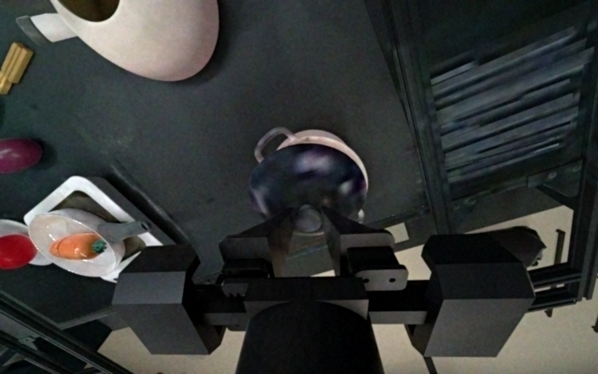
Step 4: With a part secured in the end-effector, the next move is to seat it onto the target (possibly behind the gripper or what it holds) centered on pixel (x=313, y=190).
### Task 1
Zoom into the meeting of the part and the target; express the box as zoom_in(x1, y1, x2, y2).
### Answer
zoom_in(190, 60, 420, 290)
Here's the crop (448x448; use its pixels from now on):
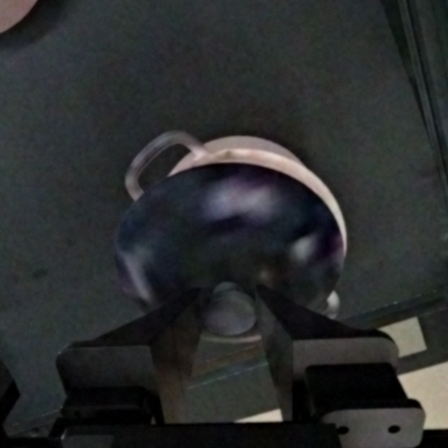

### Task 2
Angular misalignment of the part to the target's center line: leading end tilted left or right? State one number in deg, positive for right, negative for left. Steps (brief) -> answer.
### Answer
Leading end at (228, 265)
30 mm back along its center line: (228, 309)
If it were straight, that would be at (227, 299)
The difference has a component of 1.8 px right
At about 2.26 px/mm, that's 1.8 / 2.26 = 0.8 mm
Its tail end leans asin(0.8 / 30) = 2° that way, so its leading end points left
Answer: -2

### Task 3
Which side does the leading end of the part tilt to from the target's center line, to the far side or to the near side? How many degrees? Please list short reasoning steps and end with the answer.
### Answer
If it were straight, the part would be seen about 30° from end-on
It's seen about 40° from end-on
Its tail end leans 40 - 30 = 10° to the far side, so its leading end points to the near side
Answer: 10° to the near side

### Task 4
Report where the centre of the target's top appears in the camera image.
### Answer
(239, 253)

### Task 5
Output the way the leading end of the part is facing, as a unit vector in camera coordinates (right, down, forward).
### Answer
[0.02, -0.61, 0.80]

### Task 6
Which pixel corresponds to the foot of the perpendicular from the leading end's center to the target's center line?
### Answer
(239, 264)

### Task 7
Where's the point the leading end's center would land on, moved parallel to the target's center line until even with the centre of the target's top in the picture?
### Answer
(228, 254)
